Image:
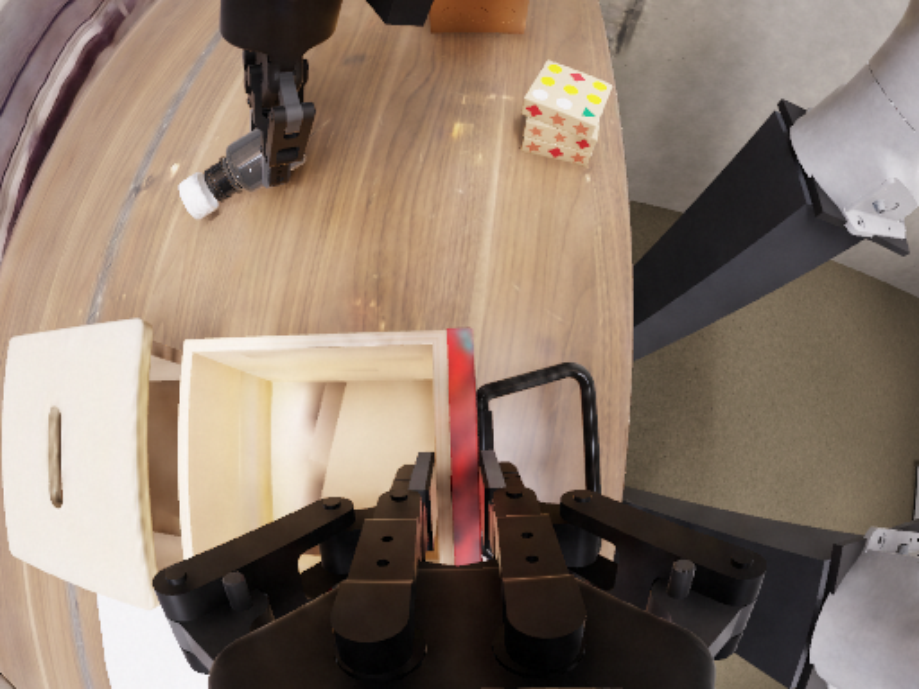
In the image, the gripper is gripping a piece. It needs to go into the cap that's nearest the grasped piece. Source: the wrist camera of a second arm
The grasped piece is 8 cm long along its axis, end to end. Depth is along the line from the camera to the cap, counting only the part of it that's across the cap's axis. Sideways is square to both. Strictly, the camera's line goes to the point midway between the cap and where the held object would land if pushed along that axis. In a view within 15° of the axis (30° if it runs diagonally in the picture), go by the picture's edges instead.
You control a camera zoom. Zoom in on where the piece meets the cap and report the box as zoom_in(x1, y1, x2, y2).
zoom_in(110, 120, 290, 300)
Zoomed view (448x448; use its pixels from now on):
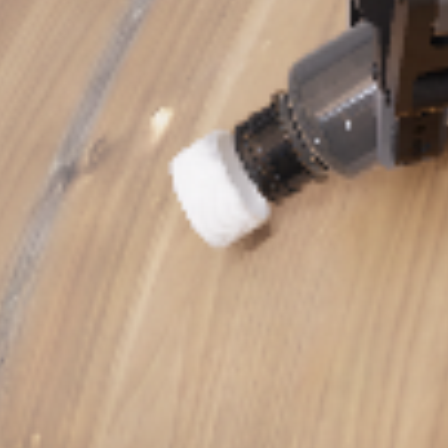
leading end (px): (257, 165)
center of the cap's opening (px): (242, 174)
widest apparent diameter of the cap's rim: 95 px
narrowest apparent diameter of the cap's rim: 26 px
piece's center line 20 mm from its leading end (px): (305, 133)
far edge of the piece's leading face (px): (269, 157)
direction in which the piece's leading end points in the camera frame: [-0.89, 0.45, -0.03]
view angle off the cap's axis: 74.6 deg
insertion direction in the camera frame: [-0.89, 0.45, -0.10]
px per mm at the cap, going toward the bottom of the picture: 2.8
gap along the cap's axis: 5.5 mm
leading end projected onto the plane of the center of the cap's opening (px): (243, 173)

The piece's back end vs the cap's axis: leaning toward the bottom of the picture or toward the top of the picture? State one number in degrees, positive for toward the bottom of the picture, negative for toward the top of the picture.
-2.3

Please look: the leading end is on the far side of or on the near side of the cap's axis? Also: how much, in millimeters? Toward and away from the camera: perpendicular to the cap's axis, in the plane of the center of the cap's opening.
Can't tell exactly from this view: probably between 12.0 mm to the near side and 12.0 mm to the far side. I'd look again from closer, or from another side.

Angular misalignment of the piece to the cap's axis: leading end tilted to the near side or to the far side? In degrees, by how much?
3.4 deg to the far side
